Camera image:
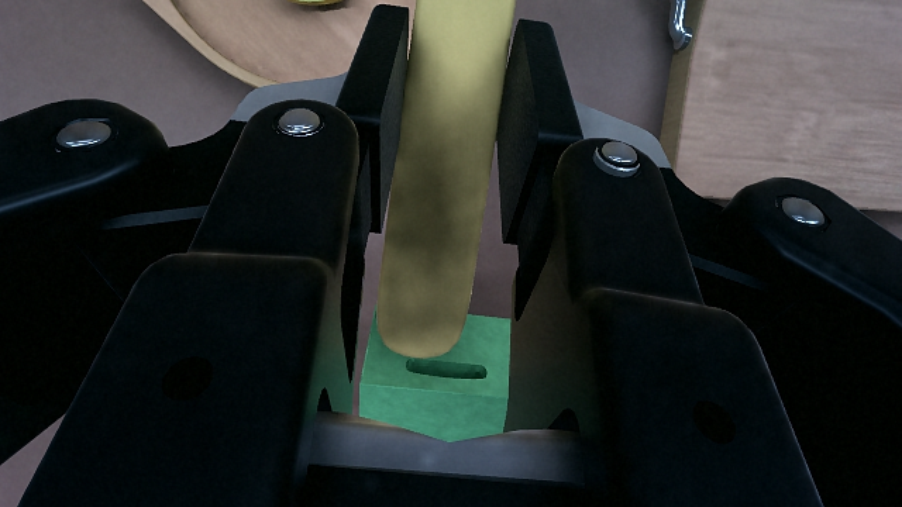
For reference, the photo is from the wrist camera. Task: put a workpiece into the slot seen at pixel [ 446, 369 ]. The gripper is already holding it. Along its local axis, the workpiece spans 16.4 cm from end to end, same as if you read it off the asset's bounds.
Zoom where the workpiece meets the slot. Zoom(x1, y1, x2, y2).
zoom(240, 110, 600, 470)
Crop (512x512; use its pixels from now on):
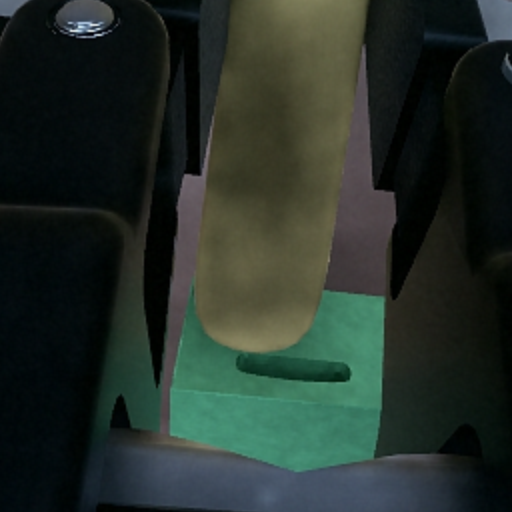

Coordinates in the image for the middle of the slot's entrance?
(294, 368)

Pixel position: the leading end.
(250, 348)

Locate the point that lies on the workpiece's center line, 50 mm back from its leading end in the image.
(281, 135)

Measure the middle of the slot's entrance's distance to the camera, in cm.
13.8 cm

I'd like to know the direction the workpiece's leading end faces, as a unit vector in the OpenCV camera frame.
[-0.15, 0.81, 0.57]

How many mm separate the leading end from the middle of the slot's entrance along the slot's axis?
9 mm

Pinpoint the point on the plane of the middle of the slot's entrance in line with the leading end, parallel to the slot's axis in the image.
(246, 373)

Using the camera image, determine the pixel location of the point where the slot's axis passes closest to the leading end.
(300, 344)

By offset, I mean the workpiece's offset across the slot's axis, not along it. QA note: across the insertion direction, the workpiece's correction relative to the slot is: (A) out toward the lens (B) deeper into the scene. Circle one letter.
B

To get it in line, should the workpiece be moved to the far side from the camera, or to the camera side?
To the far side from the camera, 3 mm.

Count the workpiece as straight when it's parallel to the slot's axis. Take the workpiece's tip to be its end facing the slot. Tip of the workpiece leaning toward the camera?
Yes

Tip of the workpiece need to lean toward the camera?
No

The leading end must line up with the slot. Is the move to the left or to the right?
Right

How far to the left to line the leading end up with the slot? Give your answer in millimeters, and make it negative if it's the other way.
-10
